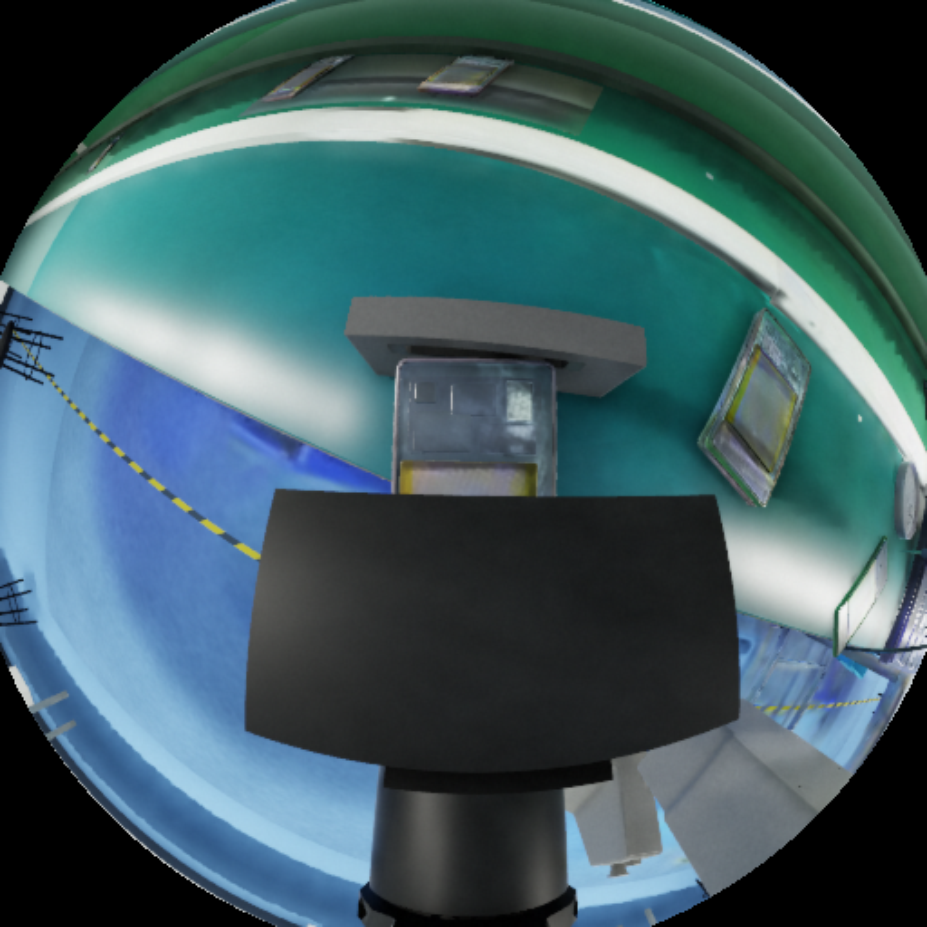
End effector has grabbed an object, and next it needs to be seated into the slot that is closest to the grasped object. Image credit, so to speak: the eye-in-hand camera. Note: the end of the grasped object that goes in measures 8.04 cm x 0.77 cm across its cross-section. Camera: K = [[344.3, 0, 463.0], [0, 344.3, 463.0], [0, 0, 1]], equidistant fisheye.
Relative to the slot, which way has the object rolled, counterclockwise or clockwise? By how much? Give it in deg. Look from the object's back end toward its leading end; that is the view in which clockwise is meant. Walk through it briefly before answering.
Across its leading end, its midline runs from (402, 359) to (550, 363)
Matched to the slot, that would run from (402, 359) to (550, 363)
So it's rolled about 0°
=> 0 degrees

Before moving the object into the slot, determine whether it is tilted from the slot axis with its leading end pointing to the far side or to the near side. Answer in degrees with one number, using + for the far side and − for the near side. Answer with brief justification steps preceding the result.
If it were straight, the object would be seen about 69° from end-on
It's seen about 71° from end-on
Its back end leans 71 - 69 = 2° to the far side, so its leading end points to the near side
=> -2

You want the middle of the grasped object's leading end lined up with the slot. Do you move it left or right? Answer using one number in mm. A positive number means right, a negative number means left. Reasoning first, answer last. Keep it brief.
Leading end at (476, 359), slot at (486, 355)
Gap along the axis ≈ 2.9 mm
Pushed straight in, it lands at (477, 354)
Its miss has a component of 9.8 px left
Scale that way ≈ 1.97 px/mm
Offset = 9.8 / 1.97 = 5.0 mm
=> 5.0

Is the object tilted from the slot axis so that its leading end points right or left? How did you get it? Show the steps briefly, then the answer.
Leading end at (476, 359)
50 mm back along its center line: (474, 458)
If it were straight, that would be at (467, 457)
The difference has a component of 7.5 px right
At about 2.06 px/mm, that's 7.5 / 2.06 = 3.6 mm
Its back end leans asin(3.6 / 50) = 4° that way, so its leading end points left
=> Left

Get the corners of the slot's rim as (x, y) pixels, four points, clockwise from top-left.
(403, 345), (569, 361), (563, 368), (407, 353)

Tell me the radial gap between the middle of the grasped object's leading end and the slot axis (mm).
5.0 mm
